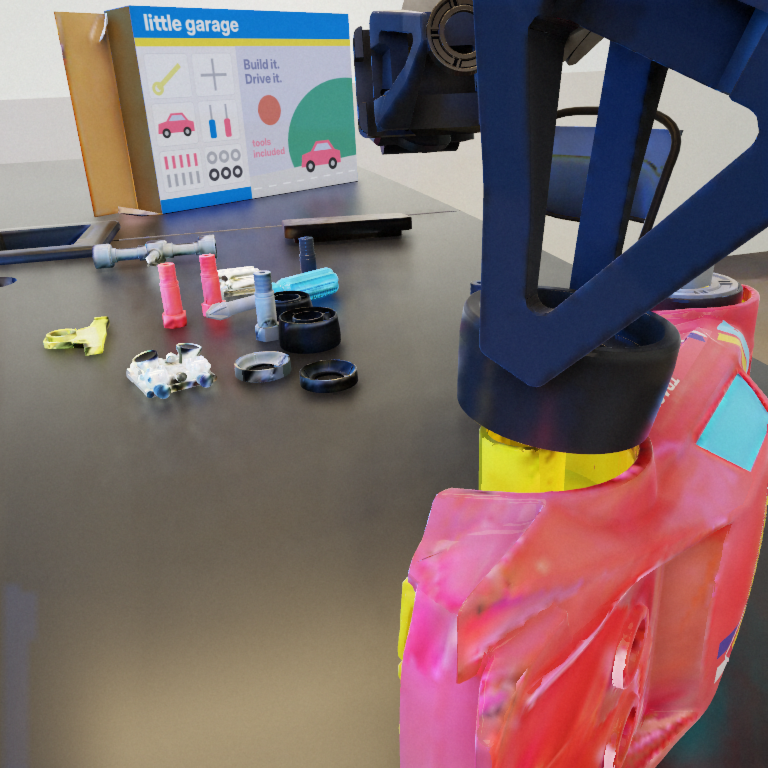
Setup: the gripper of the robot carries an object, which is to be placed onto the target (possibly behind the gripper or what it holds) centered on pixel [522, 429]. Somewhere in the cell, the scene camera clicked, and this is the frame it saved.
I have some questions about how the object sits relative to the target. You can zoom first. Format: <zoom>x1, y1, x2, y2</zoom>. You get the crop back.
<zoom>430, 290, 730, 590</zoom>
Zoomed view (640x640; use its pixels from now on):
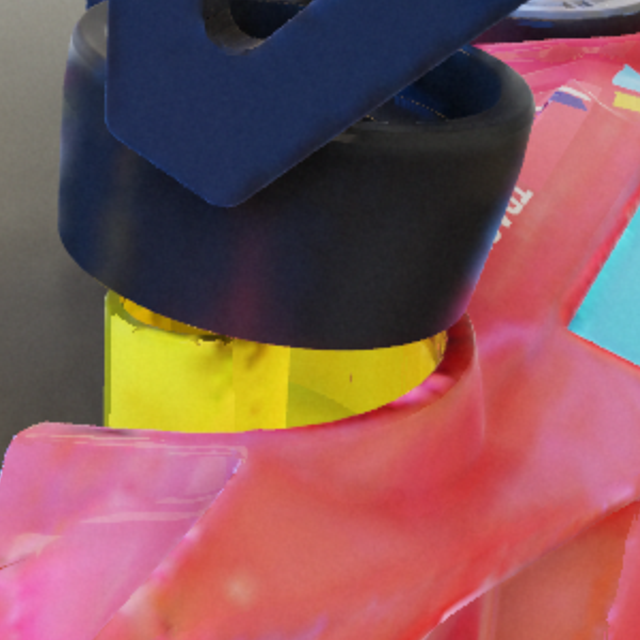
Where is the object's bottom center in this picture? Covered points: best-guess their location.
[258, 252]
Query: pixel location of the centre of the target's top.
[197, 298]
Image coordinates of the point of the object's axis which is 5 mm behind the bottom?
[267, 210]
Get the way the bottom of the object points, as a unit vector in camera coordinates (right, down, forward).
[-0.09, 0.91, 0.40]
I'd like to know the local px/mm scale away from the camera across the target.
4.1
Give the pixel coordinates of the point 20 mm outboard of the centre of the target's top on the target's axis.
[203, 125]
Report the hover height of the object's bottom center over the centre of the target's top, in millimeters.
4.3 mm
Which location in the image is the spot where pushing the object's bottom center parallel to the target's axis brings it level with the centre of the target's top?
[257, 288]
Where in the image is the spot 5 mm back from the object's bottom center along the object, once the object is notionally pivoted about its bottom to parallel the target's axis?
[260, 210]
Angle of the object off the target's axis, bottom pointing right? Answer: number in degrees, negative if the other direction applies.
-8
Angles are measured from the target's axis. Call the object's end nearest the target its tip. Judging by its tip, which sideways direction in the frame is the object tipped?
Left
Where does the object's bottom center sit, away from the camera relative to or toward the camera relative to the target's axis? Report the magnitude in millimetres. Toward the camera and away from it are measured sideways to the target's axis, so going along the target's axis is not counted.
Away, 3.2 mm
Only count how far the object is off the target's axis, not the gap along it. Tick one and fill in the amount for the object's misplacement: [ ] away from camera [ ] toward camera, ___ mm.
Away from camera, 3.2 mm
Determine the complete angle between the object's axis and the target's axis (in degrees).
8°
